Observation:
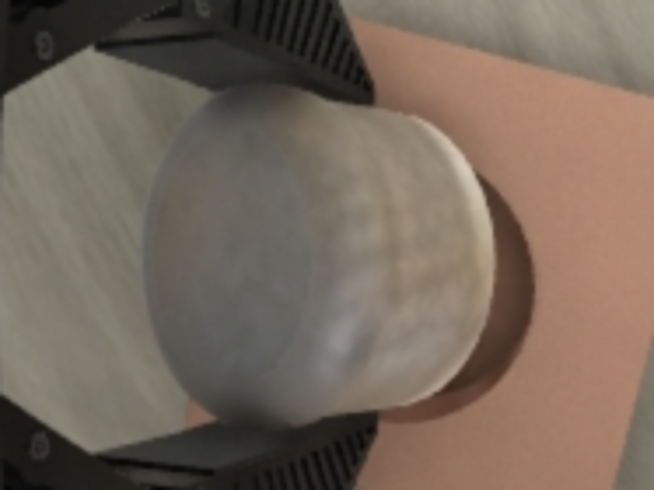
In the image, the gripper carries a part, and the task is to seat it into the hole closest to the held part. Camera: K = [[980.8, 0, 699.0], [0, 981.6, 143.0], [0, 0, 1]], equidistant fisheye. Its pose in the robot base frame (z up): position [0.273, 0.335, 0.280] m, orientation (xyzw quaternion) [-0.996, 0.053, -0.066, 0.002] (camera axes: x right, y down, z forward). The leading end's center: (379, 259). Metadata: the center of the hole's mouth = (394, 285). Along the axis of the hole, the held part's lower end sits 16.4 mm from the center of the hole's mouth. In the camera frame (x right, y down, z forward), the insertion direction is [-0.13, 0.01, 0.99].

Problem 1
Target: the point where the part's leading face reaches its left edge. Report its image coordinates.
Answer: (282, 257)

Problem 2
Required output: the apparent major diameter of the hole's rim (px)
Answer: 284

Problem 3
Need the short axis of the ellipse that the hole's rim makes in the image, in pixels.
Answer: 269

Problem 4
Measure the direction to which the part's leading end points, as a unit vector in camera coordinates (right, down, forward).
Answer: [0.40, 0.10, 0.91]

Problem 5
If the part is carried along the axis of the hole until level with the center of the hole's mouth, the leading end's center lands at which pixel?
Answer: (392, 251)

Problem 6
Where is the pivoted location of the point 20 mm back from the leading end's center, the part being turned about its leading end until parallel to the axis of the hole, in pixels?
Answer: (360, 269)

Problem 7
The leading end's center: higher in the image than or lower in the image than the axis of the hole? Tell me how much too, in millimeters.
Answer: 8 mm higher

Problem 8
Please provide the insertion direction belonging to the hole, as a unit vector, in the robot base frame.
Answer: [0.00, 0.00, -1.00]

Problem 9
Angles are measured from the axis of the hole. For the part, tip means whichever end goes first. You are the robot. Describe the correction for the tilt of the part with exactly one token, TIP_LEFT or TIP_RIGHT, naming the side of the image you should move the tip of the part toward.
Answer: TIP_LEFT

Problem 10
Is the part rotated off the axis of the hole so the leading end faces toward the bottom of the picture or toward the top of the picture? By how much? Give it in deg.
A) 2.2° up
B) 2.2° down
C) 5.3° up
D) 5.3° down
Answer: D

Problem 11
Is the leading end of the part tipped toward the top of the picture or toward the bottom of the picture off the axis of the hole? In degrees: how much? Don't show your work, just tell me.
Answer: 5.3° down

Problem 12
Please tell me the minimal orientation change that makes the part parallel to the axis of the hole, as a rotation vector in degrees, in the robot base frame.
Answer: [9, 30, 0]

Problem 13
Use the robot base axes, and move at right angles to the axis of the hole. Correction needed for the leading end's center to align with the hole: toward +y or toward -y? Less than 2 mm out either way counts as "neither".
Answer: -y
